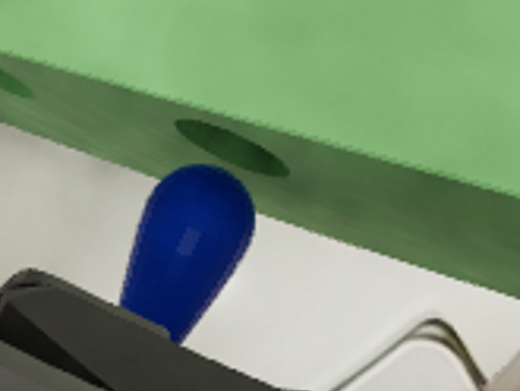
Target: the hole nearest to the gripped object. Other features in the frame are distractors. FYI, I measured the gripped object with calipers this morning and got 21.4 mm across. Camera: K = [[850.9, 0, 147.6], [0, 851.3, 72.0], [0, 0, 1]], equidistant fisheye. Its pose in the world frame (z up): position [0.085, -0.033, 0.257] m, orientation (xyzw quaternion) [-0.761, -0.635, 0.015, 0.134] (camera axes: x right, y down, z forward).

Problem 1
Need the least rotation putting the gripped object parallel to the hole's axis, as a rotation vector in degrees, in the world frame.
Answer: [-9, -11, -3]
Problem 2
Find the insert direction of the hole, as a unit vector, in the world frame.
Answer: [-0.80, 0.60, 0.00]
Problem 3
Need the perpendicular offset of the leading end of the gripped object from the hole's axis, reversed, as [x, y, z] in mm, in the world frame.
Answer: [-0.4, -0.5, 2.9]
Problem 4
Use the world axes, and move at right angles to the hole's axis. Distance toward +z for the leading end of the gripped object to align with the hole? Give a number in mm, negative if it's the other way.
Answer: 2.9
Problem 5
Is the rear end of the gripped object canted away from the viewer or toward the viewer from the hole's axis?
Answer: Away
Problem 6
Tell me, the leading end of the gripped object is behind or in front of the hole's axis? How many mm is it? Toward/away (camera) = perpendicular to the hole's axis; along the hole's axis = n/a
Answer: Can't tell exactly from this view: somewhere between 1.0 mm in front and 10.0 mm behind. I'd look again from closer, or from another side.
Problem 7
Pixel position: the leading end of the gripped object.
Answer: [223, 168]
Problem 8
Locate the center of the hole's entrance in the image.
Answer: [231, 149]
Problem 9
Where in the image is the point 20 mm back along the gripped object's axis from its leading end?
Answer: [179, 264]
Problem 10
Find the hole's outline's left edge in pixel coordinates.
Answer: [174, 122]
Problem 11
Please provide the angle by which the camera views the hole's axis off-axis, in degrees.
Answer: 77 degrees
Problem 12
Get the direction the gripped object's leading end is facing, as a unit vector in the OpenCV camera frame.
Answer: [0.41, -0.91, 0.02]
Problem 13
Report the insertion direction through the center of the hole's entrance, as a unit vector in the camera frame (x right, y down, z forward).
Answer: [0.43, -0.86, 0.26]
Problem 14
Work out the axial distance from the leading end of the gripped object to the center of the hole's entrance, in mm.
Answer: 3.4 mm
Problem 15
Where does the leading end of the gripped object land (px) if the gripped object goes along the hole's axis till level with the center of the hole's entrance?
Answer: [231, 152]
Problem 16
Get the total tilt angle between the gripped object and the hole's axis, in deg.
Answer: 15 degrees
